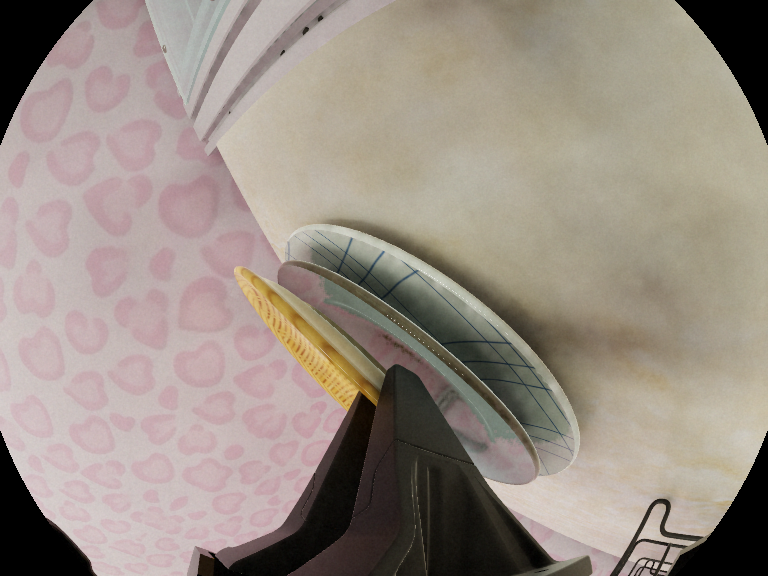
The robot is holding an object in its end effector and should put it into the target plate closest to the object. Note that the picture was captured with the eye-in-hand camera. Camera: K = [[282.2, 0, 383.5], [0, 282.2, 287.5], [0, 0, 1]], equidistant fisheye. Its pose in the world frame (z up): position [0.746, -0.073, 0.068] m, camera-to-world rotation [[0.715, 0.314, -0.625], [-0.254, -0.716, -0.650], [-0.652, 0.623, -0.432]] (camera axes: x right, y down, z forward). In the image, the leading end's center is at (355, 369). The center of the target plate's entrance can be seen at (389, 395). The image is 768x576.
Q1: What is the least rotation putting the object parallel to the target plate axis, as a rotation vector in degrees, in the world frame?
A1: [0, 0, 0]
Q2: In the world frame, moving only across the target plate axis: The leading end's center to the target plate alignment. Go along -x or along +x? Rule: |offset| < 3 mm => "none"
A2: +x
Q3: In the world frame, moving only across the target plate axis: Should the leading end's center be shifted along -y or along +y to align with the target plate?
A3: -y
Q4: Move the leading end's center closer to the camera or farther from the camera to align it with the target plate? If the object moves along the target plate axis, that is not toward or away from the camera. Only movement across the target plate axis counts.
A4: Farther
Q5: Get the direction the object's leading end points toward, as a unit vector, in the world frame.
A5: [0.01, 0.00, -1.00]
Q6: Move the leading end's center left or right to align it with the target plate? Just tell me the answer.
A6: Right
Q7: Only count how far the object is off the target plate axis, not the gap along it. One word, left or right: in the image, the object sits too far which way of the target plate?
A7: left
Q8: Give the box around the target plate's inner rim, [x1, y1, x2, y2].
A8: [281, 270, 530, 482]
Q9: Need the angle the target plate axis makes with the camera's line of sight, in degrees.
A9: 80°
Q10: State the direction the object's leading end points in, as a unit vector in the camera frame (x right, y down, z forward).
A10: [0.66, -0.62, 0.43]
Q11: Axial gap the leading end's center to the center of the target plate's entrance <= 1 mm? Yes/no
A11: No
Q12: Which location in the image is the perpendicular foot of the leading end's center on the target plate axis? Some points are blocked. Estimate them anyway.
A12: (382, 402)
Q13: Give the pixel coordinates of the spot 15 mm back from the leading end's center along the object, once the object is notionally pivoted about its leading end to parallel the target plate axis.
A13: (338, 386)
